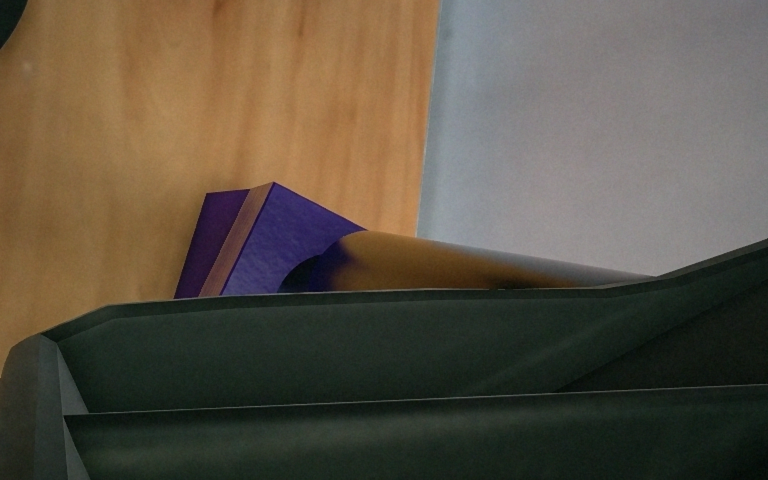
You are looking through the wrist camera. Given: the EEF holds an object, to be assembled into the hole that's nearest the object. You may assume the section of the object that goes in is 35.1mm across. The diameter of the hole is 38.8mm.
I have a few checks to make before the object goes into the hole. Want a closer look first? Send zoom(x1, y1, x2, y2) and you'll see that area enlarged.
zoom(180, 140, 480, 440)
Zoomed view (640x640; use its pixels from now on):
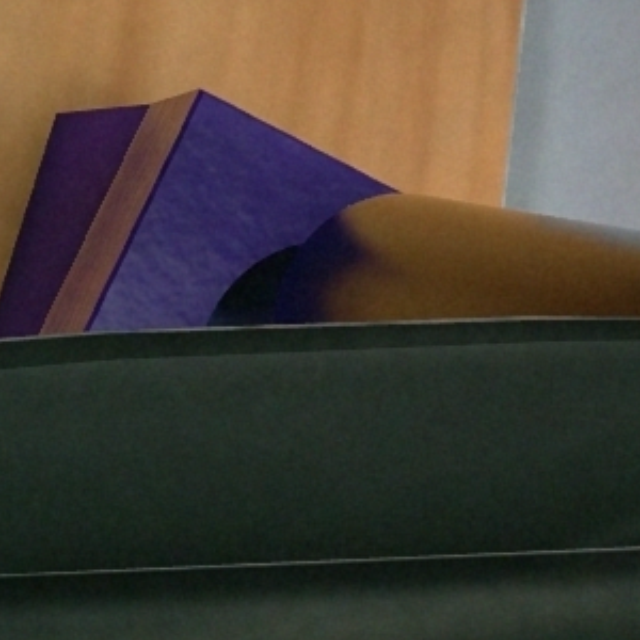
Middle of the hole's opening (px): (327, 373)
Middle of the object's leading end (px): (399, 323)
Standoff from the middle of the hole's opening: 23.4 mm
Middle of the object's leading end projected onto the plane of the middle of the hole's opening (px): (346, 314)

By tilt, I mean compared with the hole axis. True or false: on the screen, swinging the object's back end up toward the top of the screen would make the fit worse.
False

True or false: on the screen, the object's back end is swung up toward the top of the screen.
False

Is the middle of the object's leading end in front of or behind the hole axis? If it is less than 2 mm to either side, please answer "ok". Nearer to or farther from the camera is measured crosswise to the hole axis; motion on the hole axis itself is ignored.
ok

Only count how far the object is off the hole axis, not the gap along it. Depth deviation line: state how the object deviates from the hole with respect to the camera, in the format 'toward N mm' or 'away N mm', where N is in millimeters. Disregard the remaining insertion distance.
away 0.7 mm
